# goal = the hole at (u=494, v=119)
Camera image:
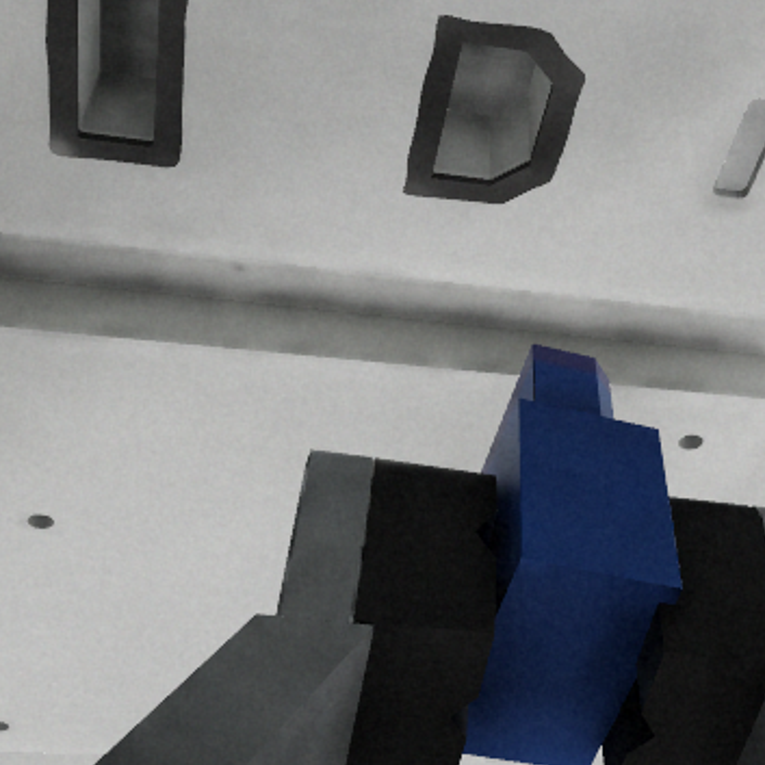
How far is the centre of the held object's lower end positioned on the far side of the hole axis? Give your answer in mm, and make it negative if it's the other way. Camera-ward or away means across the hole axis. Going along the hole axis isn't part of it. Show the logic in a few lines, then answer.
Leading end at (545, 422), hole at (494, 119)
Gap along the axis ≈ 29.1 mm
Pushed straight in, it lands at (534, 201)
Its miss has a component of 83.5 px to the far side
Scale that way ≈ 6.98 px/mm
Offset = 83.5 / 6.98 = 12.0 mm
Final answer: 12.0

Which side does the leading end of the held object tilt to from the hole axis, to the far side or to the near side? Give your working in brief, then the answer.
Leading end at (545, 422)
20 mm back along its center line: (553, 598)
If it were straight, that would be at (556, 629)
The difference has a component of 26.5 px to the near side
At about 6.4 px/mm, that's 26.5 / 6.4 = 4.1 mm
Its tail end leans asin(4.1 / 20) = 12° that way, so its leading end points to the far side
Final answer: Far side

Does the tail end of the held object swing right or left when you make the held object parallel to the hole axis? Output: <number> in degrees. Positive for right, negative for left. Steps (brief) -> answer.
Leading end at (545, 422)
20 mm back along its center line: (553, 598)
If it were straight, that would be at (556, 629)
The difference has a component of 2.6 px left
At about 12.68 px/mm, that's 2.6 / 12.68 = 0.2 mm
Its tail end leans asin(0.2 / 20) = 1° that way, so its leading end points right
Final answer: 1
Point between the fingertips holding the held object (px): (547, 525)
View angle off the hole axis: 40°
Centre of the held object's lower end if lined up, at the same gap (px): (498, 340)
